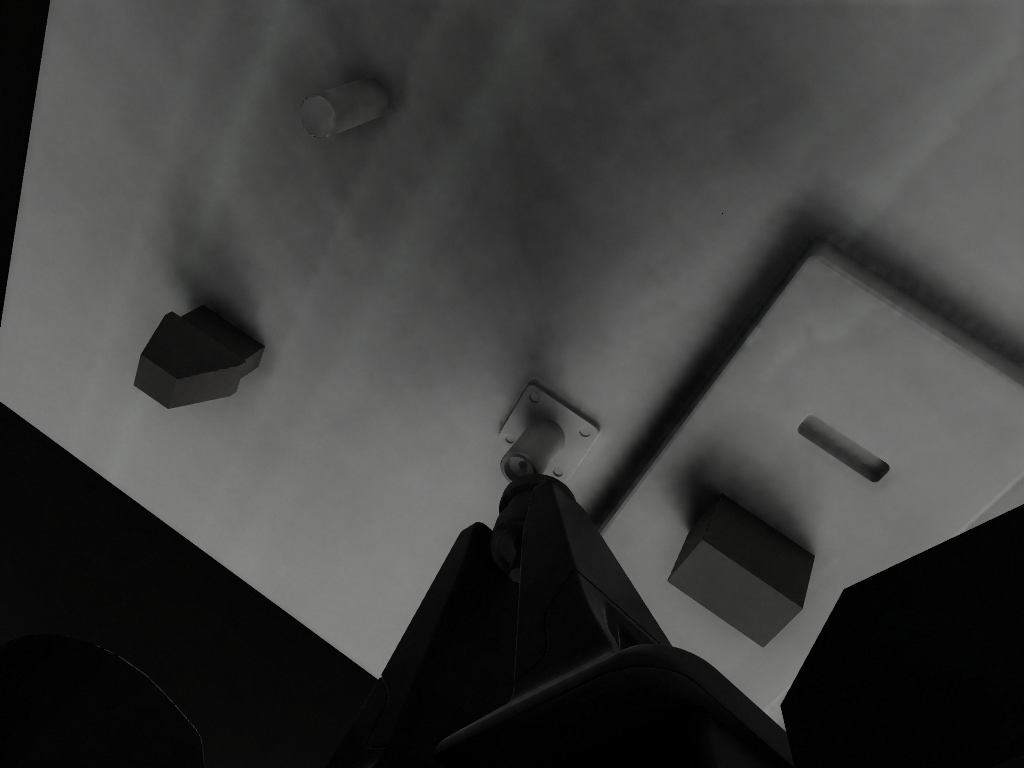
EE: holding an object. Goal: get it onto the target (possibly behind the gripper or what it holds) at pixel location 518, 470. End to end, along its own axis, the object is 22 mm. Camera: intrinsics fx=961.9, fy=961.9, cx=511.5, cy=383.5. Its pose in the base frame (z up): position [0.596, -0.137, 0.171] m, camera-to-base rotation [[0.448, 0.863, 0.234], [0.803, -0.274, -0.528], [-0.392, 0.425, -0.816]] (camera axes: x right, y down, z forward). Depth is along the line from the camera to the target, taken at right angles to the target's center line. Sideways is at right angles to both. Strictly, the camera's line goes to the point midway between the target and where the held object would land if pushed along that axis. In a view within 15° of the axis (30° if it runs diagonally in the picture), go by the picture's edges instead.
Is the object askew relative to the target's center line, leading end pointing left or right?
Left
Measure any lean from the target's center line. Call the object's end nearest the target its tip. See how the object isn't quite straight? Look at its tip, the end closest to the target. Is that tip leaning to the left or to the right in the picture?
Left
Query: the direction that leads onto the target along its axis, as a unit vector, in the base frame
[0.00, 0.00, -1.00]
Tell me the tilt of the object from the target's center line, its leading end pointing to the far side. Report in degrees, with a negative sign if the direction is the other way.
7.6
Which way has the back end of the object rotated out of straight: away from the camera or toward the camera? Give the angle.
Toward the camera, 7.6°
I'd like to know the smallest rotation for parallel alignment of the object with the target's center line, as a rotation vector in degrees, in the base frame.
[12, -4, 0]
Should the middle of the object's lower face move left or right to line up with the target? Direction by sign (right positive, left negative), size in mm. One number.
-7
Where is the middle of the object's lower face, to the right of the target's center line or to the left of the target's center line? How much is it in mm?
Right, 7 mm
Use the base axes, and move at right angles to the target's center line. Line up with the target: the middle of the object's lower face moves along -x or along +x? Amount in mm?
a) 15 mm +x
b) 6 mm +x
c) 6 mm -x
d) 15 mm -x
c
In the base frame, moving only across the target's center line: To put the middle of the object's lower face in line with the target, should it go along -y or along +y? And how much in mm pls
-y, 4 mm
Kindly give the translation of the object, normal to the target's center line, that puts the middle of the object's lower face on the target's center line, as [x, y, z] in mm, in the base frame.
[-5.8, -4.3, 0.0]
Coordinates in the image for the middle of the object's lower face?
[539, 505]
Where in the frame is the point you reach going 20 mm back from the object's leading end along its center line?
[520, 567]
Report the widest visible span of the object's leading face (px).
77 px
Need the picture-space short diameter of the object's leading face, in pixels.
64 px
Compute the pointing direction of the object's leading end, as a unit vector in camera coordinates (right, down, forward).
[0.19, -0.43, 0.88]
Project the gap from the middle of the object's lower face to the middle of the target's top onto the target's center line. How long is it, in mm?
5 mm
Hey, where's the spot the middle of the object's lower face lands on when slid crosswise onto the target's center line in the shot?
[507, 484]
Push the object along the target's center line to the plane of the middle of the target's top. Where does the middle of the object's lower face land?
[549, 490]
